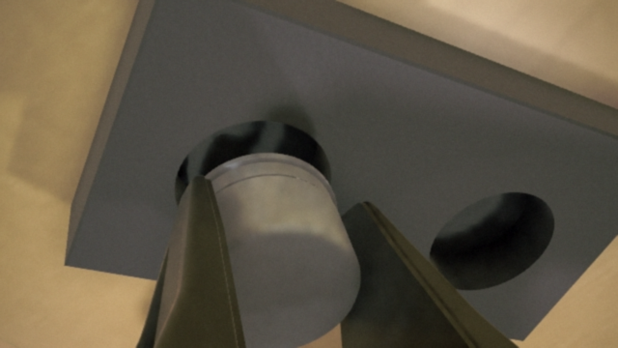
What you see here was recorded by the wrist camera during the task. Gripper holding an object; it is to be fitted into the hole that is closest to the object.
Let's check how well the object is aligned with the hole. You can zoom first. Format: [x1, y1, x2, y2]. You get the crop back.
[70, 8, 410, 348]
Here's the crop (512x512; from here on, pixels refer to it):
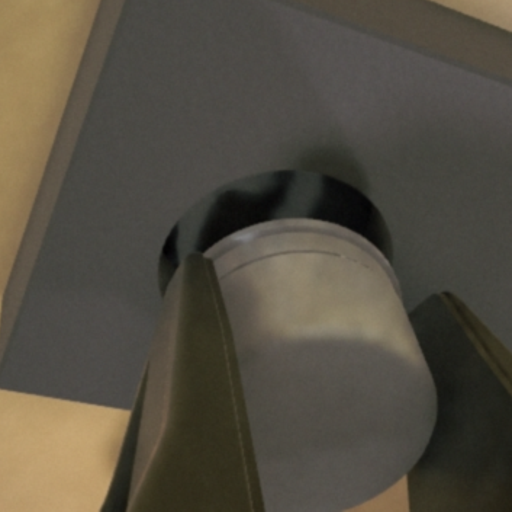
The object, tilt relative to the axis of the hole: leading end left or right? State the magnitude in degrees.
0°
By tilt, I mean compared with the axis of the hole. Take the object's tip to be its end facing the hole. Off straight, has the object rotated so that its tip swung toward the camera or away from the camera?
Away from the camera
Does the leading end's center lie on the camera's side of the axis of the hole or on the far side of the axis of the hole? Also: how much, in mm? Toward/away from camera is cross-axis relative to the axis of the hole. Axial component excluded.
far side, 3.4 mm
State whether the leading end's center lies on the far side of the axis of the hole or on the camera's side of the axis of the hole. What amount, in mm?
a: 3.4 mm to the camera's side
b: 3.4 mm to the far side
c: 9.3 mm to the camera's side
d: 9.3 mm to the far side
b
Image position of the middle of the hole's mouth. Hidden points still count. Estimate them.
(278, 270)
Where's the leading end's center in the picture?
(287, 316)
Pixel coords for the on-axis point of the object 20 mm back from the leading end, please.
(309, 414)
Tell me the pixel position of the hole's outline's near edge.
(255, 173)
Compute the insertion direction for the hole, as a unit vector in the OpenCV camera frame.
[-0.21, -0.60, 0.78]
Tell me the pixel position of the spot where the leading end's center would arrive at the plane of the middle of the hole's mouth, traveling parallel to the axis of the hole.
(281, 288)
